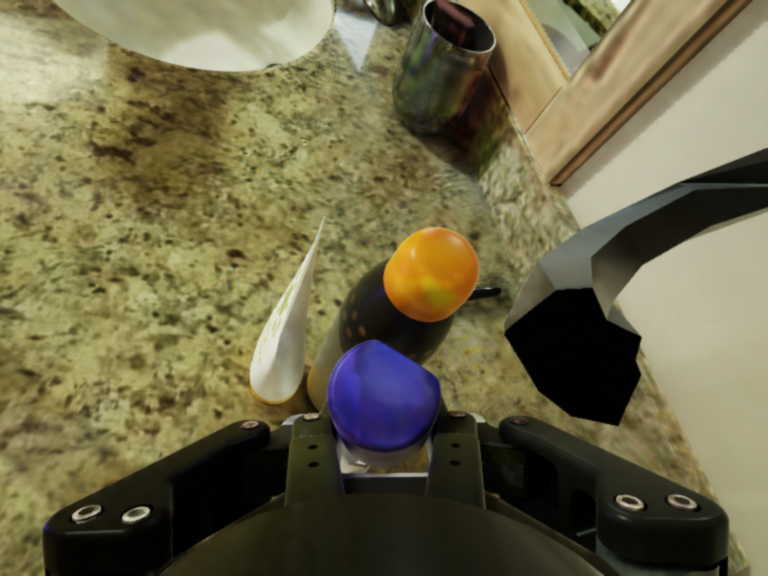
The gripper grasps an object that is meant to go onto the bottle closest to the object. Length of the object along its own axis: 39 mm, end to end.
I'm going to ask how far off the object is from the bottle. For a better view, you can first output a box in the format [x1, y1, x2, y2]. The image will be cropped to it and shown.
[280, 330, 460, 510]
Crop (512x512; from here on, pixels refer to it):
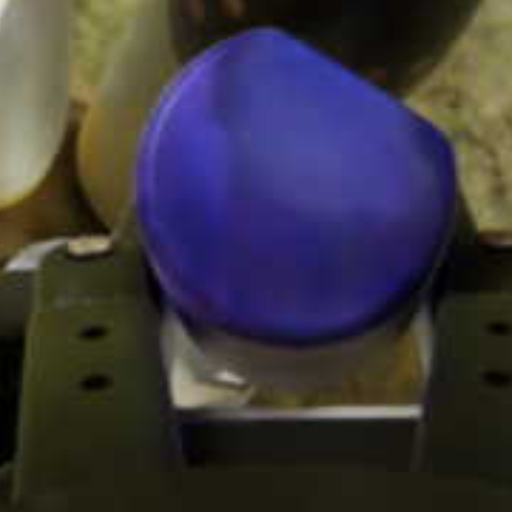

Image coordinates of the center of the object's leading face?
(296, 246)

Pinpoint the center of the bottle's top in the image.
(228, 310)

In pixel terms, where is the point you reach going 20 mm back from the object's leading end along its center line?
(296, 212)

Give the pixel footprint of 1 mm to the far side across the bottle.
6.3

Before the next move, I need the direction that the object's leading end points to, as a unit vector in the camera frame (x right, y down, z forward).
[0.00, 0.48, 0.88]

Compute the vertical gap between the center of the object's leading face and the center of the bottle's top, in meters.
0.034

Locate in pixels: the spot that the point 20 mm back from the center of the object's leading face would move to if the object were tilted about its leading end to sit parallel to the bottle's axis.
(350, 216)

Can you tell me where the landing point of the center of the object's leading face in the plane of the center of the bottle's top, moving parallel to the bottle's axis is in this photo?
(227, 286)

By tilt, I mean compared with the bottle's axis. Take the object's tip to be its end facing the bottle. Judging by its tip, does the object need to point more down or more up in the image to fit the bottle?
up

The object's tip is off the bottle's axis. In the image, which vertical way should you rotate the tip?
Up

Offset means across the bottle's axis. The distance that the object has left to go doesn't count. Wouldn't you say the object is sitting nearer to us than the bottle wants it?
No

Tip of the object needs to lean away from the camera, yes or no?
No

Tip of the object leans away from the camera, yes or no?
Yes

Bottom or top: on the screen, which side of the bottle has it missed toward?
top
